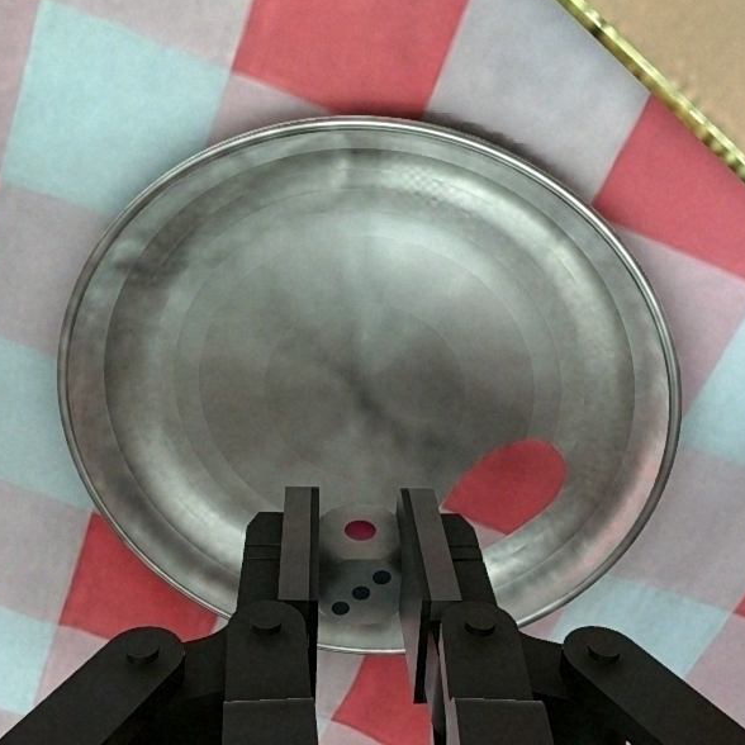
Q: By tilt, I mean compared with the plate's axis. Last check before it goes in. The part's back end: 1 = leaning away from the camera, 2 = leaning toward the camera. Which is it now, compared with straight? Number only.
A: 1
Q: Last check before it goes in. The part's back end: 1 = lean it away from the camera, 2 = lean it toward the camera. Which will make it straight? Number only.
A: 2
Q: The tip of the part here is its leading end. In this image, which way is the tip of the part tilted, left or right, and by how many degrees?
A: Left, 8 degrees
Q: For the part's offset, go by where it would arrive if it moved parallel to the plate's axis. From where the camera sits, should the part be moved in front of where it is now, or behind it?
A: in front
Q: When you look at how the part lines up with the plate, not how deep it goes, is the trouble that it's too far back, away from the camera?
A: Yes
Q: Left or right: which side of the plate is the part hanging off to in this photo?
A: right
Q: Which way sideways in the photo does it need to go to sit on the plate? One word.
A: left
